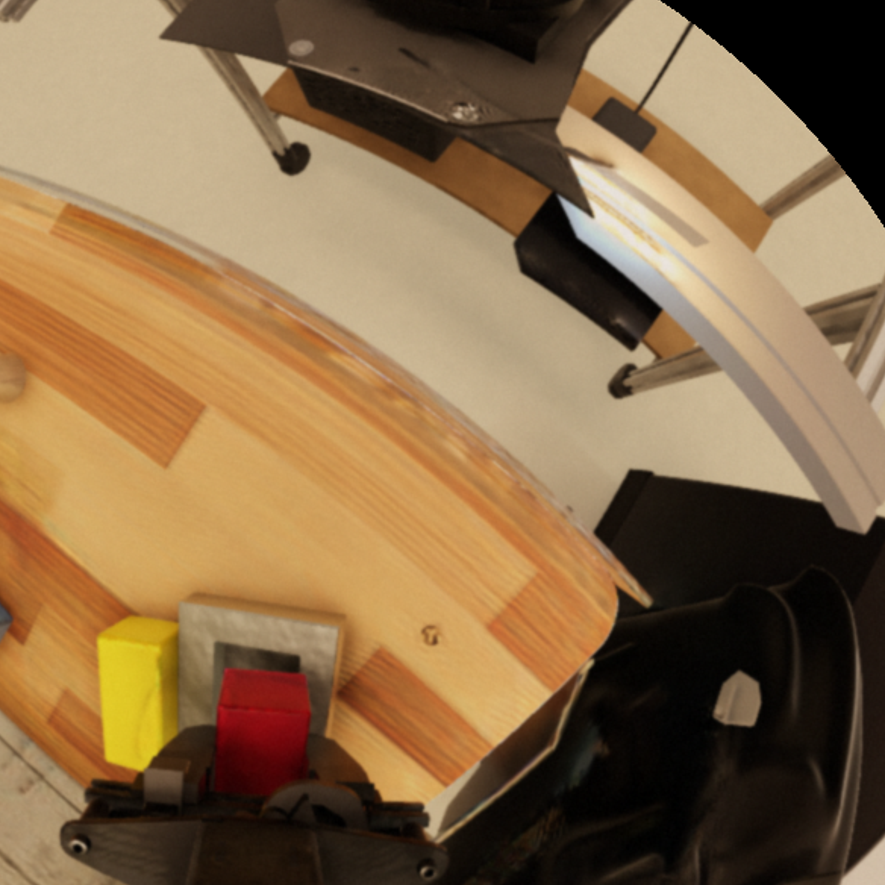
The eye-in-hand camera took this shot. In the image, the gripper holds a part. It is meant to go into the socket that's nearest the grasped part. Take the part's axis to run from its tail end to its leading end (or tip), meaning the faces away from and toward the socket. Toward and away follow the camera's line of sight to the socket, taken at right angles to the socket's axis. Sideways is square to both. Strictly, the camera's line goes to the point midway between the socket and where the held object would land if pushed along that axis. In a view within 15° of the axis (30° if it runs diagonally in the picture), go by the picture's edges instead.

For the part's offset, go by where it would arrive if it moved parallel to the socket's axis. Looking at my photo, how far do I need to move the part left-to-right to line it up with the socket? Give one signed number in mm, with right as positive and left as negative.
-6.4 mm

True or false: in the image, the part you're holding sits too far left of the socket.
False

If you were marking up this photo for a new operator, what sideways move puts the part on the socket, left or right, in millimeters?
Left, 6.4 mm

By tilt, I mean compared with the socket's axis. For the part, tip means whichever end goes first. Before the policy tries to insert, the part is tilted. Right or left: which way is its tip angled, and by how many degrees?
Left, 14 degrees

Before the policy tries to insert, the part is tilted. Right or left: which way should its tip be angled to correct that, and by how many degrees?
Right, 14 degrees

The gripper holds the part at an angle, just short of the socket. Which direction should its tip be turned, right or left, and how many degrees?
Right, 14 degrees
